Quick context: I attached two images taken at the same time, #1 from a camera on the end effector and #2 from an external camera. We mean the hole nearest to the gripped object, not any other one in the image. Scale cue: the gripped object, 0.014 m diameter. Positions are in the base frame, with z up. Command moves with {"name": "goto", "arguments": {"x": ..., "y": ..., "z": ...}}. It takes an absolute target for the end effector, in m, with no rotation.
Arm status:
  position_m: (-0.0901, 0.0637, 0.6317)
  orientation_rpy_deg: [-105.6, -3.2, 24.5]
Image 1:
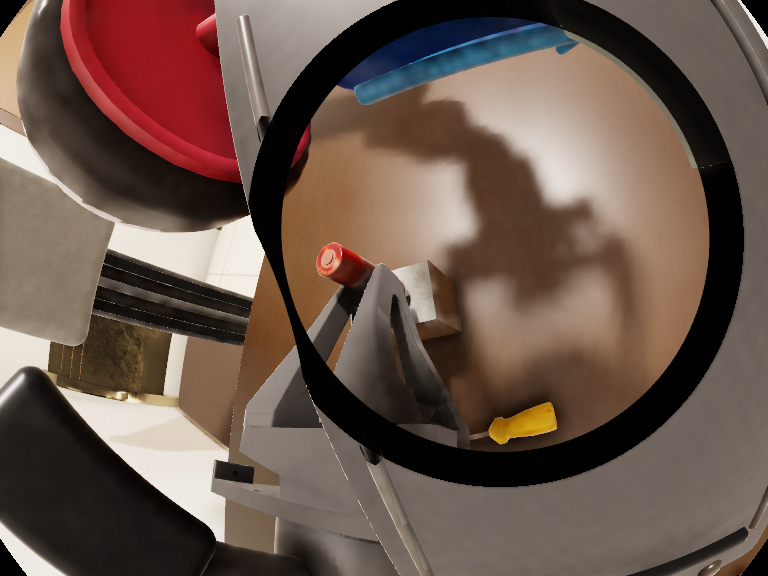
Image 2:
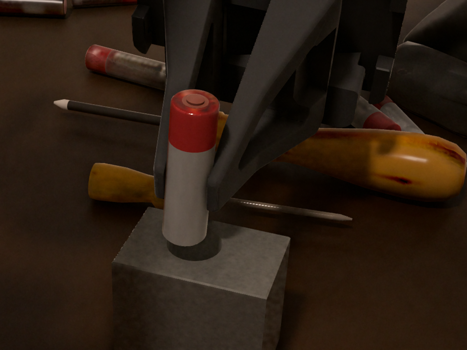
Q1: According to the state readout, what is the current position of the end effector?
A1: (-0.0901, 0.0637, 0.6317)

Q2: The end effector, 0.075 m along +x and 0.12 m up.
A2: {"name": "goto", "arguments": {"x": -0.0151, "y": 0.0637, "z": 0.7517}}

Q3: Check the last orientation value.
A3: [-105.6, -3.2, 24.5]

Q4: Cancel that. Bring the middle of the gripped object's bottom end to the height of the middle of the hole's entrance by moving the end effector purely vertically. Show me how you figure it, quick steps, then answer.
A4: Now at (-0.0901, 0.0637, 0.6317)
Move by (0.0000, 0.0000, -0.0057)
x: -0.0901 + 0.0000 = -0.0901
y: 0.0637 + 0.0000 = 0.0637
z: 0.6317 - 0.0057 = 0.6260
So: {"name": "goto", "arguments": {"x": -0.0901, "y": 0.0637, "z": 0.6260}}
